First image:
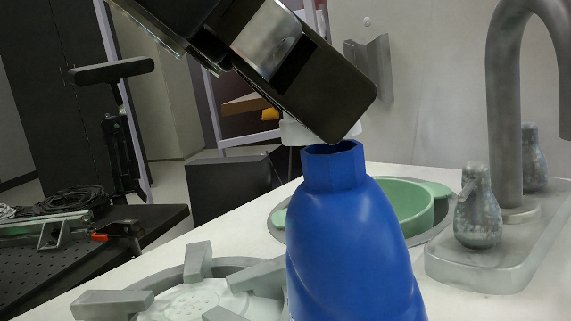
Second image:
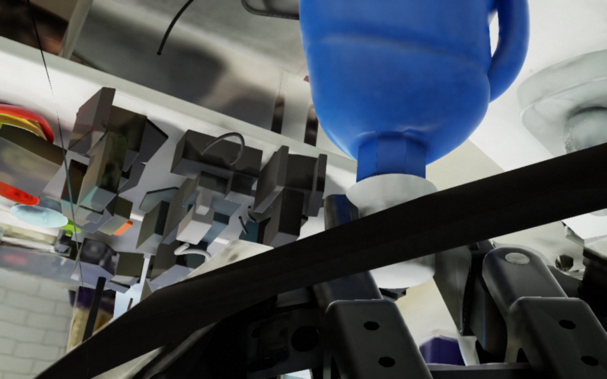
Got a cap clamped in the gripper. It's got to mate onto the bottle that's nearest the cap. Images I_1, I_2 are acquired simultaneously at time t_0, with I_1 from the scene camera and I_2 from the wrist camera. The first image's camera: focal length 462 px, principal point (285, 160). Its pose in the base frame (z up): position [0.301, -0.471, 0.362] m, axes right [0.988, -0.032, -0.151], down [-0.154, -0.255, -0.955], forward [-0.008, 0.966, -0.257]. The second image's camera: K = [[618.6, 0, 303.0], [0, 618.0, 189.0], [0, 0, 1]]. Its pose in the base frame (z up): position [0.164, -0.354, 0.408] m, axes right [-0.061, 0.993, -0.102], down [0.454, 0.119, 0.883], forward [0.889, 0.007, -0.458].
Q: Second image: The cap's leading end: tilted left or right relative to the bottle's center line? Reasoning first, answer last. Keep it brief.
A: Leading end at (391, 194)
20 mm back along its center line: (397, 264)
If it were straight, that would be at (388, 264)
The difference has a component of 8.9 px right
At about 3.95 px/mm, that's 8.9 / 3.95 = 2.3 mm
Its tail end leans asin(2.3 / 20) = 7° that way, so its leading end points left
Final answer: Left
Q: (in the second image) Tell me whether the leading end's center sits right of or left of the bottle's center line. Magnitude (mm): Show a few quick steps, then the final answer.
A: Leading end at (391, 194), bottle at (390, 188)
Gap along the axis ≈ 3.1 mm
Pushed straight on, it lands at (391, 184)
Its miss has a component of 0.8 px right
Scale that way ≈ 3.67 px/mm
Offset = 0.8 / 3.67 = 0.2 mm
Final answer: 0.2 mm right
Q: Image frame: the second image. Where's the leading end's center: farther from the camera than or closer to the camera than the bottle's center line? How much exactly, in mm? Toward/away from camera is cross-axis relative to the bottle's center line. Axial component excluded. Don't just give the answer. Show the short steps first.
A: The second image: leading end at (391, 194), bottle at (390, 188)
The first image: leading end at (322, 138), bottle at (330, 147)
Let g be the gap along the axis, d the offset away from the second image's camera, and s the offset to the right in the second image
s ≈ 0.2 mm
In the second image it looks 1.7 mm out along the axis: 0.88 g + 0.47 d = 1.7
In the first image it looks -2.4 mm across the axis (right is positive): 0.97 d - 0.26 s = -2.4
Solving: g = 3.2 mm, d = -2.4 mm
Final answer: 2.4 mm closer
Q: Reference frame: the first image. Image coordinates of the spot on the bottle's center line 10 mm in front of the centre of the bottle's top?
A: (326, 116)
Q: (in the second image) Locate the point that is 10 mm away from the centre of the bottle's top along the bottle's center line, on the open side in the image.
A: (389, 221)
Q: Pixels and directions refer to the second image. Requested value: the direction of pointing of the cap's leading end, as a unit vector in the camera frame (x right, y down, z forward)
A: [-0.01, -0.88, 0.47]
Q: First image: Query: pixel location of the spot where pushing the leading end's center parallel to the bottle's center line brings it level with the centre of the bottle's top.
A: (323, 148)
